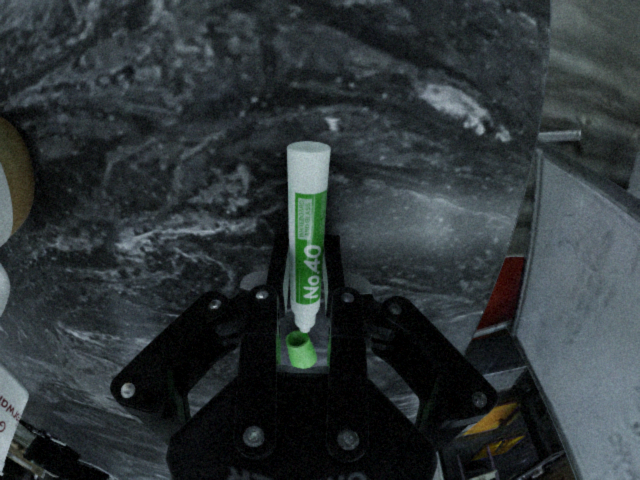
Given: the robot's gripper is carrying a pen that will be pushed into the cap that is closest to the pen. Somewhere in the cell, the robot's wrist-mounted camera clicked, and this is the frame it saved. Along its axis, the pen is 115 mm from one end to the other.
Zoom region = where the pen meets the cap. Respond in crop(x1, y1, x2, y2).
crop(260, 290, 360, 390)
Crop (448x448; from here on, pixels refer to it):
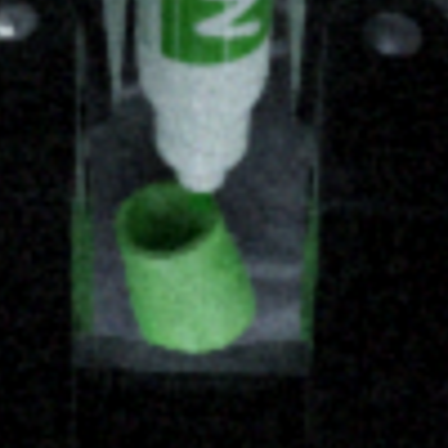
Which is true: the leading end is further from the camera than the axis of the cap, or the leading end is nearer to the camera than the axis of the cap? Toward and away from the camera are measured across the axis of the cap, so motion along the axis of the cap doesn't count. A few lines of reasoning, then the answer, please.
Leading end at x=200, y=203, cap at x=166, y=217
Gap along the axis ≈ 8.3 mm
Pushed straight in, it lands at x=211, y=241
Its miss has a component of 35.5 px nearer to the camera
Scale that way ≈ 5.13 px/mm
Offset = 35.5 / 5.13 = 6.9 mm
So: Nearer
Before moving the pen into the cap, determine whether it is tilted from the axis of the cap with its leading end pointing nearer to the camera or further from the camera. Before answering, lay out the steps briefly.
If it were straight, the pen would be seen about 43° from end-on
It's seen about 40° from end-on
Its tail end leans 43 - 40 = 3° nearer to the camera, so its leading end points further from the camera
So: Further
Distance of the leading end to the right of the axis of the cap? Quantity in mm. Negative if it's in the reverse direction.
5.3
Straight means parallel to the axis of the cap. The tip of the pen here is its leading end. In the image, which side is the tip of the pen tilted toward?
Left
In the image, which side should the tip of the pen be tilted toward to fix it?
Right
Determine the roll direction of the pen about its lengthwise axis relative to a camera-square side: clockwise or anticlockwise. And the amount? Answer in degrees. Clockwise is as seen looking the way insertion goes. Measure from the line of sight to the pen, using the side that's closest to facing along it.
Unclear from this view: somewhere between 16° clockwise and 13° anticlockwise. I'd look again from closer, or from another side.
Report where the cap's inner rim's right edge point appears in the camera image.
x=208, y=205
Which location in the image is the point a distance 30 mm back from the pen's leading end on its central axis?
x=203, y=47
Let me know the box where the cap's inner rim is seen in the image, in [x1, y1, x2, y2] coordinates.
[123, 185, 209, 251]
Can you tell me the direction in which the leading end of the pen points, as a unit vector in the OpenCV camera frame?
[-0.04, 0.85, 0.53]
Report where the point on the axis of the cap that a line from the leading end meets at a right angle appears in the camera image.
x=153, y=180
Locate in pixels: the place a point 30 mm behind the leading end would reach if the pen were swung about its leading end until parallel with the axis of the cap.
x=155, y=47
